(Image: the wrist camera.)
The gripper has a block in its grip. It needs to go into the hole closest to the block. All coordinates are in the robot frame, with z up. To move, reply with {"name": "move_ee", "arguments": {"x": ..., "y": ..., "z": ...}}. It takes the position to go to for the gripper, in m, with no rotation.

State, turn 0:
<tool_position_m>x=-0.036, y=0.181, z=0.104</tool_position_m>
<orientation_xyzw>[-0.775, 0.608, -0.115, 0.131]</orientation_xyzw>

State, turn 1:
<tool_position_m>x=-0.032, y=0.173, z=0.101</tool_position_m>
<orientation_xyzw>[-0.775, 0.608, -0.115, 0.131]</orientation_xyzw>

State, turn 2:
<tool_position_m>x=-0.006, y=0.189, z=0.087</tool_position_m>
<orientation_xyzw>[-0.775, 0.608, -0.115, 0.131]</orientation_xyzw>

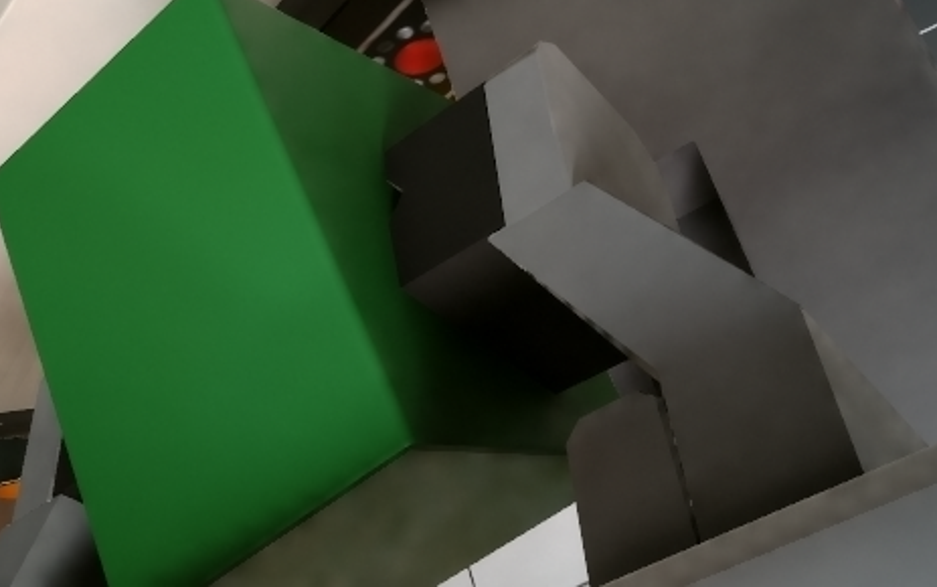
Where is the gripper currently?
x=-0.006, y=0.189, z=0.087
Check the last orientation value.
[-0.775, 0.608, -0.115, 0.131]
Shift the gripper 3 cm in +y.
{"name": "move_ee", "arguments": {"x": -0.006, "y": 0.219, "z": 0.087}}
